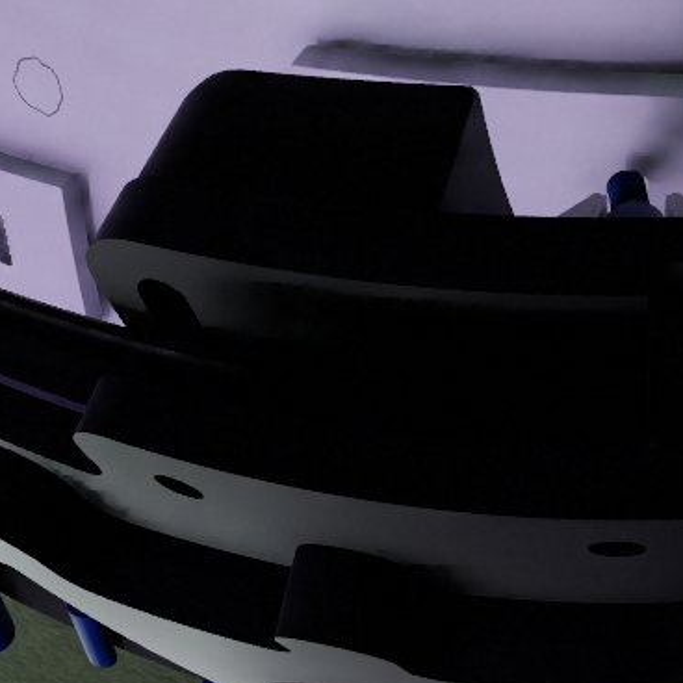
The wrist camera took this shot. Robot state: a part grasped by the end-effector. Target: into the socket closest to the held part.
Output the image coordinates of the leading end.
[626, 186]
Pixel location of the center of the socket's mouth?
[627, 187]
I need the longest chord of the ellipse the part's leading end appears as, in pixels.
38
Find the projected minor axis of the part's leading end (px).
32
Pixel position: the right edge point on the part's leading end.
[645, 183]
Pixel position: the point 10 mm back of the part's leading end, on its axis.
[630, 206]
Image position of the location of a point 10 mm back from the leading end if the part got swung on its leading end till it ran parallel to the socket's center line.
[630, 209]
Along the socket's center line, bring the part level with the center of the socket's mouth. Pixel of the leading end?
[624, 175]
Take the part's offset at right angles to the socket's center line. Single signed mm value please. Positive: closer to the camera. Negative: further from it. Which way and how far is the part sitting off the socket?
3.3
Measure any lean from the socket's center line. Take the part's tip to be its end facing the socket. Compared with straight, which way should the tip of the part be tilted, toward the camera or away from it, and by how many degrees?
Toward the camera, 4°
